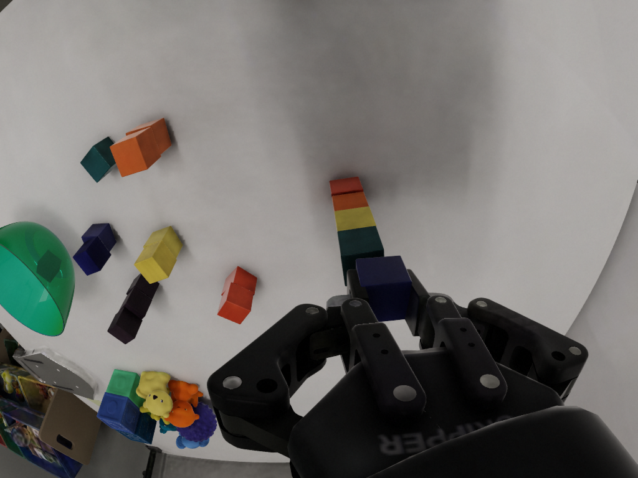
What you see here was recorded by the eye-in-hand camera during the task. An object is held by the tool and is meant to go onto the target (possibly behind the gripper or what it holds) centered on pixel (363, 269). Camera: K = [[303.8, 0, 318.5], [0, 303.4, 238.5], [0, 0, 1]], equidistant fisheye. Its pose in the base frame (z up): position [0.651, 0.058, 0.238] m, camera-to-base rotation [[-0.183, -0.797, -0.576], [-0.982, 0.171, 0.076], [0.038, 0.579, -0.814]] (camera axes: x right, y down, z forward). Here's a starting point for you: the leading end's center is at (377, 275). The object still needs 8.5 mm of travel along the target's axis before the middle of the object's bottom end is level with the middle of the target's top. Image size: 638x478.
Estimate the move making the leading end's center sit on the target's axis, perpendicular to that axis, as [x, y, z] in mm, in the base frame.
[-1.1, 7.0, 0.0]
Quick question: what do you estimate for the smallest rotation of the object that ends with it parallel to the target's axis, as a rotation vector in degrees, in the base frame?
[1, -8, 0]
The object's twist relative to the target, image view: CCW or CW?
CW
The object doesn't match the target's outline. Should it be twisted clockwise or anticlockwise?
anticlockwise
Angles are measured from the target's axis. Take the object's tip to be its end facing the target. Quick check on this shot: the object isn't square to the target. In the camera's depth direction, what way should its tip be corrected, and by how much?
Toward the camera, 8°
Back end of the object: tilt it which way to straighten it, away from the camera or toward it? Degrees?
Away from the camera, 8°
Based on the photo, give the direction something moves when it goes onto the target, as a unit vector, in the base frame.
[0.00, 0.00, -1.00]
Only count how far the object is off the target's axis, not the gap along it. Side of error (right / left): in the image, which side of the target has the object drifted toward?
Right
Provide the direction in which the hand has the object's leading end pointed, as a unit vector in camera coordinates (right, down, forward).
[0.00, -0.47, 0.88]
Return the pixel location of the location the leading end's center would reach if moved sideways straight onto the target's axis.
(366, 278)
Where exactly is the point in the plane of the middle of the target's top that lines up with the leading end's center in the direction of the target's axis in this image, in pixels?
(375, 265)
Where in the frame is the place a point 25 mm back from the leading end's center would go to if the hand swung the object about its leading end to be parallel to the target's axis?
(386, 307)
